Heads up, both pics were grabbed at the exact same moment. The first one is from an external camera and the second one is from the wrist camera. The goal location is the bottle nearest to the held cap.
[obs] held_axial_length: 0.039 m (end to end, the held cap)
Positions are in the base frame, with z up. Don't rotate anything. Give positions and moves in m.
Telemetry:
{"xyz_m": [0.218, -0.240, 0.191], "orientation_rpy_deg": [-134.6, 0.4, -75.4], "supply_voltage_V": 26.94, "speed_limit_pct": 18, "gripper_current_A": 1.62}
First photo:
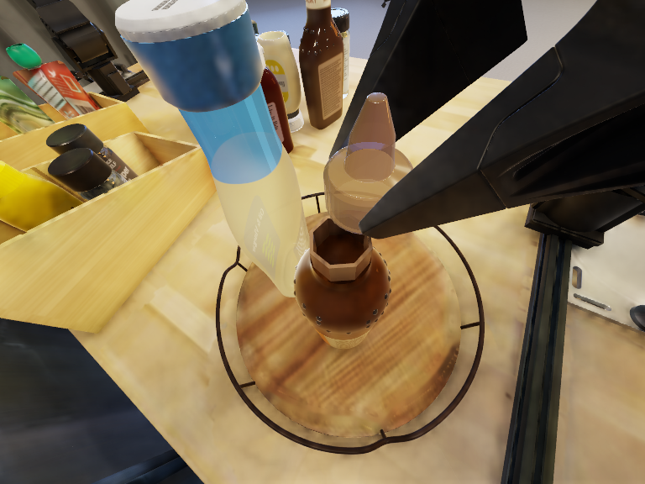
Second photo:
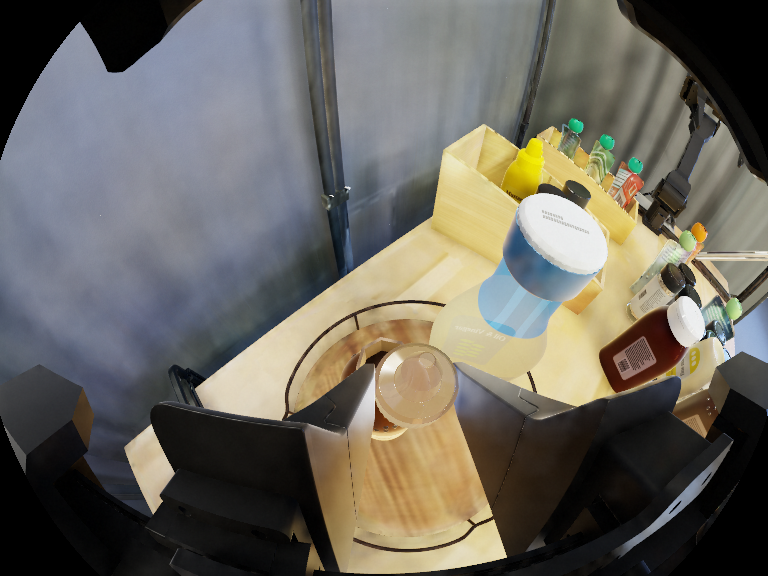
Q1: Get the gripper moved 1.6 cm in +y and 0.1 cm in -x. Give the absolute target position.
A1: [0.217, -0.224, 0.191]
